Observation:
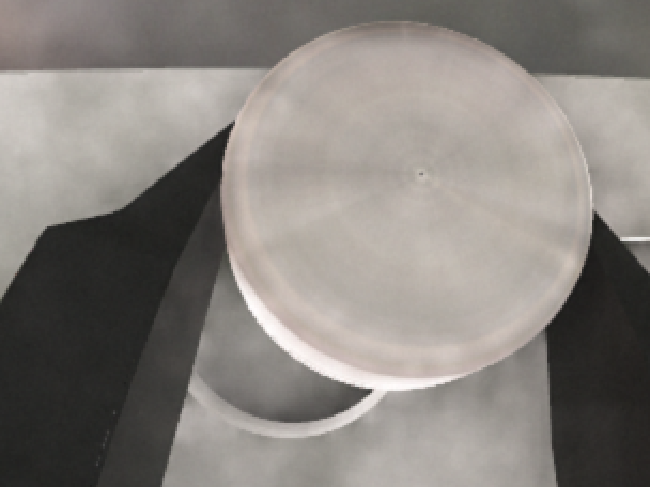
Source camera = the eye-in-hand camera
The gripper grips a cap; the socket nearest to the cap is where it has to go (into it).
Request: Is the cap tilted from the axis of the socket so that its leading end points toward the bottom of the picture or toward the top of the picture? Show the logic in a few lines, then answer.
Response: Leading end at [391, 227]
10 mm back along its center line: [405, 201]
If it were straight, that would be at [398, 219]
The difference has a component of 18.2 px toward the top of the picture
At about 8.54 px/mm, that's 18.2 / 8.54 = 2.1 mm
Its rear end leans asin(2.1 / 10) = 12° that way, so its leading end points toward the bottom of the picture
Final answer: Down
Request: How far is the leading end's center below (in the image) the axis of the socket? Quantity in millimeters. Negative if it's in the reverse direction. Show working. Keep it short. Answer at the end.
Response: Leading end at [391, 227], socket at [283, 310]
Gap along the axis ≈ 21.7 mm
Pushed straight in, it lands at [381, 238]
Its miss has a component of 74.5 px toward the top of the picture
Scale that way ≈ 6.01 px/mm
Offset = 74.5 / 6.01 = 12.4 mm
Final answer: -12.4
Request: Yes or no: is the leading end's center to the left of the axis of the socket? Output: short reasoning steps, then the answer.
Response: Leading end at [391, 227], socket at [283, 310]
Gap along the axis ≈ 21.7 mm
Pushed straight in, it lands at [381, 238]
Its miss has a component of 97.3 px to the right
Scale that way ≈ 6.05 px/mm
Offset = 97.3 / 6.05 = 16.1 mm
Final answer: No
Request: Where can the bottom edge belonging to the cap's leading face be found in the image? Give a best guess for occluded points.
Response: [397, 390]
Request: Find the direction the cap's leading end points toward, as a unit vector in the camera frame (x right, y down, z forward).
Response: [-0.21, 0.43, 0.88]
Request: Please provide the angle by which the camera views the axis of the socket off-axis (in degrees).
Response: 6
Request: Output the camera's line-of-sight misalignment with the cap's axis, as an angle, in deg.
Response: 20
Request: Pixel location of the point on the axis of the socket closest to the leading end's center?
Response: [267, 318]
